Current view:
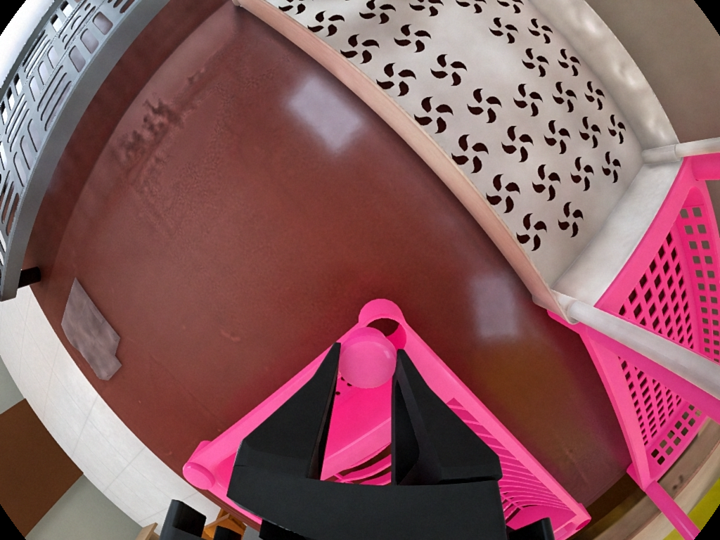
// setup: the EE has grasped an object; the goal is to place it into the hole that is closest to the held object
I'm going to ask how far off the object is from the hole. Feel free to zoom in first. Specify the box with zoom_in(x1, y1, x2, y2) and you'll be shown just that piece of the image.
zoom_in(290, 280, 420, 410)
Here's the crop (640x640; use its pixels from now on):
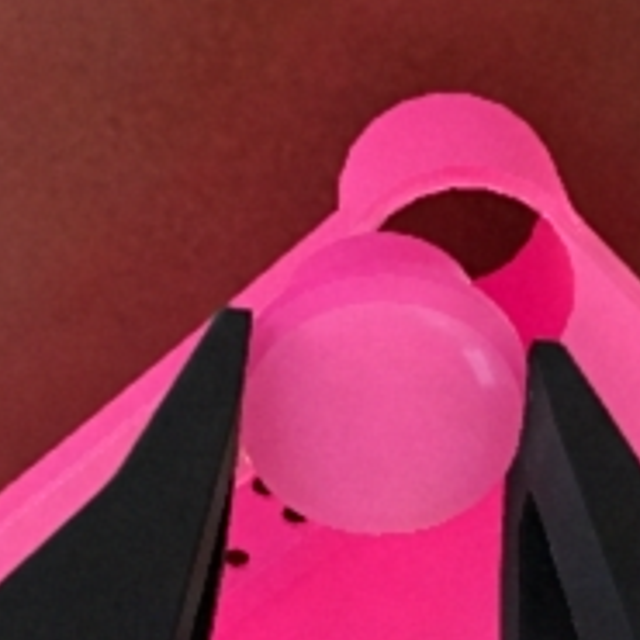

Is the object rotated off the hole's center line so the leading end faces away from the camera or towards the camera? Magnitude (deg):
Towards, 5°

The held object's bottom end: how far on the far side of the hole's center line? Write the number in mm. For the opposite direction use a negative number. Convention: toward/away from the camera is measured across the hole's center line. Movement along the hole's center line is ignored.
2.2

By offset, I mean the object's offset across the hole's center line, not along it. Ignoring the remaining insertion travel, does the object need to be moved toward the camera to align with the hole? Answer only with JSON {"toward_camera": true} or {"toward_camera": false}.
{"toward_camera": true}
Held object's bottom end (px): (378, 323)
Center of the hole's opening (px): (465, 290)
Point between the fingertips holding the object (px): (384, 365)
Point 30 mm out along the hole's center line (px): (486, 420)
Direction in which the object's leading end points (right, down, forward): [0.00, -0.25, 0.97]
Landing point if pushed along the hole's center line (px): (377, 317)
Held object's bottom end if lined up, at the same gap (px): (466, 296)
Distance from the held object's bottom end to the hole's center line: 10.0 mm
